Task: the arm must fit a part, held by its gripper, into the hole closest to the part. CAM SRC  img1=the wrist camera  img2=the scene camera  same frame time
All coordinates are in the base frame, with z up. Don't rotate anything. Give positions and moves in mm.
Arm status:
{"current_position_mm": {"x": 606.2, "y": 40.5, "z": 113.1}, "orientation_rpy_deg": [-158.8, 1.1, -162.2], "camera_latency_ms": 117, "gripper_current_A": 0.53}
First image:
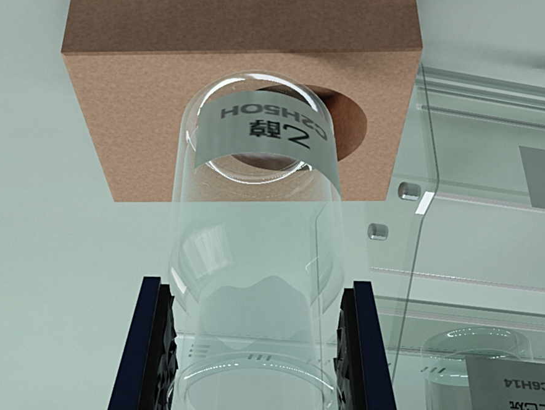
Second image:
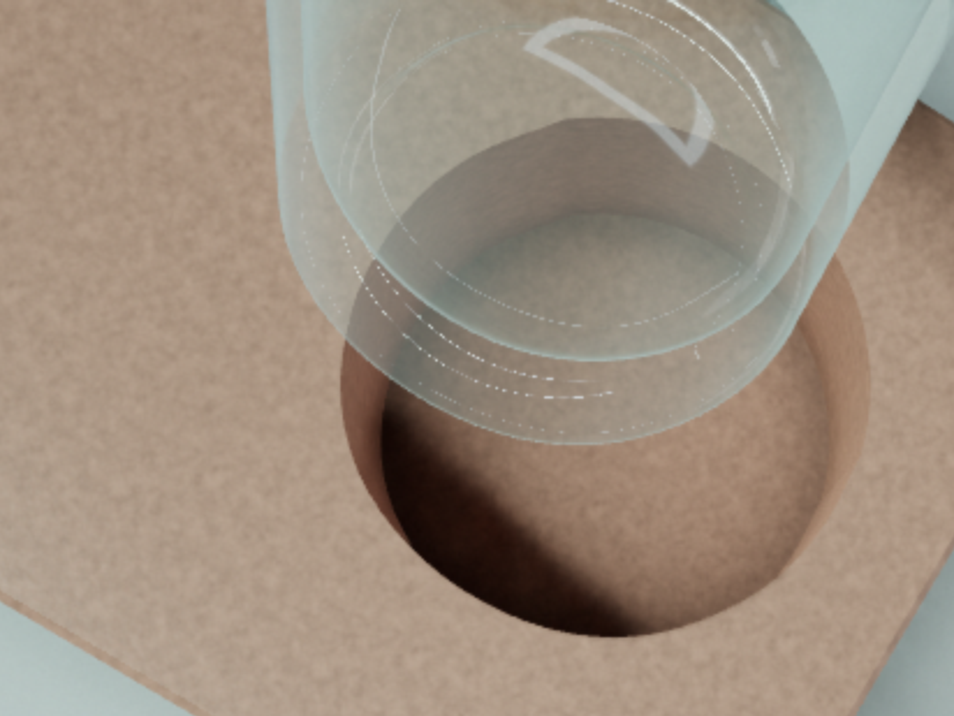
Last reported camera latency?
117 ms
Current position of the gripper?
{"x": 606.2, "y": 40.5, "z": 113.1}
